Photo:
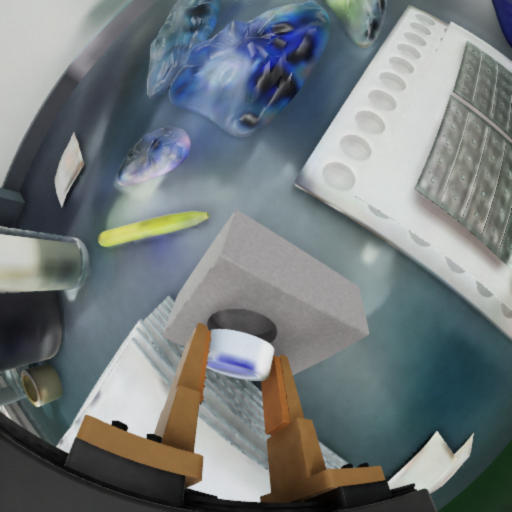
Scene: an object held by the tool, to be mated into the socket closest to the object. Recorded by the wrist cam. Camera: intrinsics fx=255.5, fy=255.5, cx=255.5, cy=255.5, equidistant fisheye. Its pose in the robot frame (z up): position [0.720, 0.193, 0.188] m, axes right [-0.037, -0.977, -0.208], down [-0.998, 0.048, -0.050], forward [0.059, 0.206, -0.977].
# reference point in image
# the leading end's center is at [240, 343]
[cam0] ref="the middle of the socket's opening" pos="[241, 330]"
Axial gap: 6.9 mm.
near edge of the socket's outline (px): [245, 309]
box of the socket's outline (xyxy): [207, 308, 277, 348]
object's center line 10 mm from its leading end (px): [234, 364]
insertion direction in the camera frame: [0.10, -0.63, 0.77]
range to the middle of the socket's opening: 12.0 cm
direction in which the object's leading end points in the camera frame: [0.22, -0.77, 0.60]
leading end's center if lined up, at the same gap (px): [239, 343]
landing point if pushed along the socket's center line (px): [242, 331]
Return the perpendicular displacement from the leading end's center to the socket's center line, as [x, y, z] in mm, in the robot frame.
[0.3, 0.1, 0.3]
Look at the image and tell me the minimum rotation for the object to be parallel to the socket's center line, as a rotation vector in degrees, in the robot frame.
[6, 11, 6]
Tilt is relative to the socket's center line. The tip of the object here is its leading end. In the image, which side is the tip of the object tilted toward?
Right
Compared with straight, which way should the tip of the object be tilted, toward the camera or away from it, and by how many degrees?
Away from the camera, 13°
